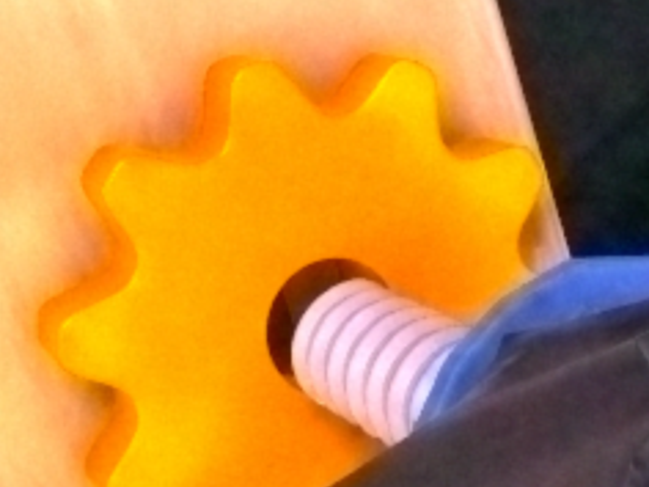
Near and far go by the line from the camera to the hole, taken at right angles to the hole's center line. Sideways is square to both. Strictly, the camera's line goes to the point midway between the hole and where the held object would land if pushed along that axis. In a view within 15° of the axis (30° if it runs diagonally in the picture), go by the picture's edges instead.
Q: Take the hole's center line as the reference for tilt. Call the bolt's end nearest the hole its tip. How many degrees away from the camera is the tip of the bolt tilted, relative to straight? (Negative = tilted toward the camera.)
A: -5°

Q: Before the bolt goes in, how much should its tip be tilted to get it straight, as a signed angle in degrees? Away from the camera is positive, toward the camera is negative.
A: +5°
